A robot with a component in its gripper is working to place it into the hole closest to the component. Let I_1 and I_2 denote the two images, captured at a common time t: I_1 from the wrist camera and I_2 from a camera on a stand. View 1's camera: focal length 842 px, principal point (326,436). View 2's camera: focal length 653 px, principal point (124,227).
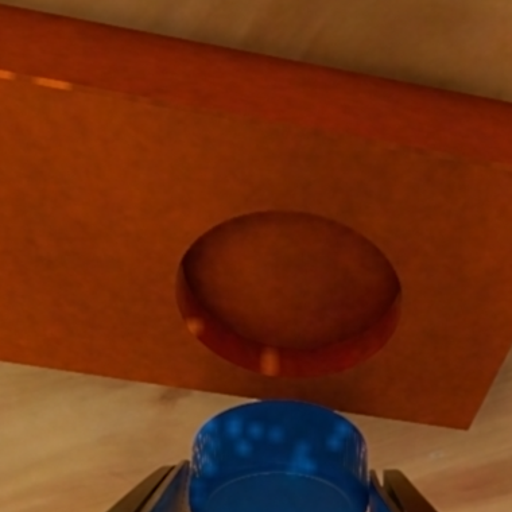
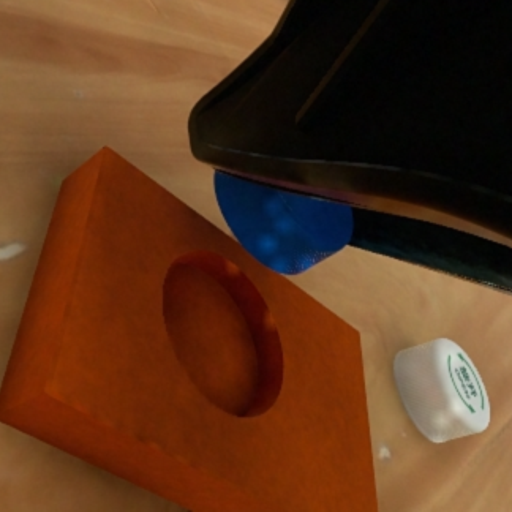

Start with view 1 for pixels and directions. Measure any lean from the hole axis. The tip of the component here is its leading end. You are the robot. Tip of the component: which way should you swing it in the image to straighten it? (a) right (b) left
a

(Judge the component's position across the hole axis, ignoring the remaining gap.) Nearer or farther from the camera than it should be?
farther

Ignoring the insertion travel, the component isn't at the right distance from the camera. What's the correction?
Bring it closer to the camera.
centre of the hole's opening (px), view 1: (288,303)
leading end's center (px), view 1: (280,454)
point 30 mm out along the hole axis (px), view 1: (271,455)
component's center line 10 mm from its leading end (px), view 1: (279,503)
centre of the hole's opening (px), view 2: (226,329)
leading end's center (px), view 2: (265,211)
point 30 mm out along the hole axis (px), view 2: (351,273)
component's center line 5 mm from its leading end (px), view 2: (282,200)
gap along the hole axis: 1.25 cm
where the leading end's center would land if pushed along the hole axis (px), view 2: (223,235)
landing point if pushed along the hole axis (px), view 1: (285,399)

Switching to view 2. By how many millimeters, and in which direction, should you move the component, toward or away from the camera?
15.6 mm toward the camera
